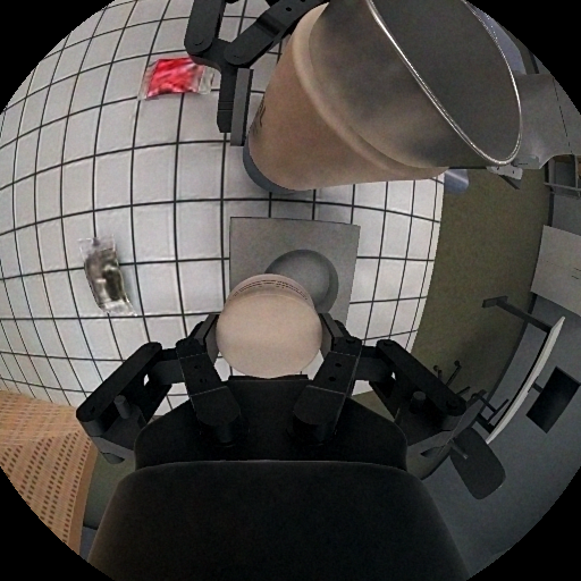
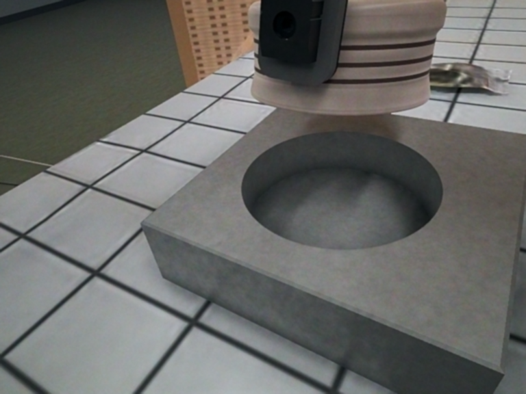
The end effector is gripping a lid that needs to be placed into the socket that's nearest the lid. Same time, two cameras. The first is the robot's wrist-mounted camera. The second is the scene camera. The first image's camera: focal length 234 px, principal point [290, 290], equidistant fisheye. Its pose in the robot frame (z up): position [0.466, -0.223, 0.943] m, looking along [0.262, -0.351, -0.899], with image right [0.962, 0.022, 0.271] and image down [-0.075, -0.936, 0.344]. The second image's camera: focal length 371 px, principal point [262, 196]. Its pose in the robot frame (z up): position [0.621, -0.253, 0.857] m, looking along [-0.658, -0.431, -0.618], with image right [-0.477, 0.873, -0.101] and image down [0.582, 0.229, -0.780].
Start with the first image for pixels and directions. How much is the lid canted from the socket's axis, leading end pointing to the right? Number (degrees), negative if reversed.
11

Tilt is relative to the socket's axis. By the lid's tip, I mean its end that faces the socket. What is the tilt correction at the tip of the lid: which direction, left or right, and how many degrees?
Left, 11°

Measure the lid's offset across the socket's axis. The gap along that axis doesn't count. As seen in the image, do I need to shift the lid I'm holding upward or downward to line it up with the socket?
upward

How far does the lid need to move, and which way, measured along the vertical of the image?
10 mm toward the top
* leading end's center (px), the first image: [269, 317]
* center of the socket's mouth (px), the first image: [300, 291]
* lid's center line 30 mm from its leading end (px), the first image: [269, 341]
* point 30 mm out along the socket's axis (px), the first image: [314, 306]
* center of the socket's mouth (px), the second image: [337, 178]
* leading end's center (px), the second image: [336, 92]
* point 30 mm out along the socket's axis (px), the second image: [339, 95]
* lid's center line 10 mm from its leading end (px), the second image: [339, 64]
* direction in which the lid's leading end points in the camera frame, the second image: [0.02, 0.88, 0.47]
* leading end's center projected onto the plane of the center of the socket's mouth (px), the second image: [335, 134]
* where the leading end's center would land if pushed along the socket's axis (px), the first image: [264, 307]

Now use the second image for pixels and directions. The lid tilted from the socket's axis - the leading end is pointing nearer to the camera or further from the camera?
nearer

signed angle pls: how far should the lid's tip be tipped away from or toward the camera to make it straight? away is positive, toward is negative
+11°
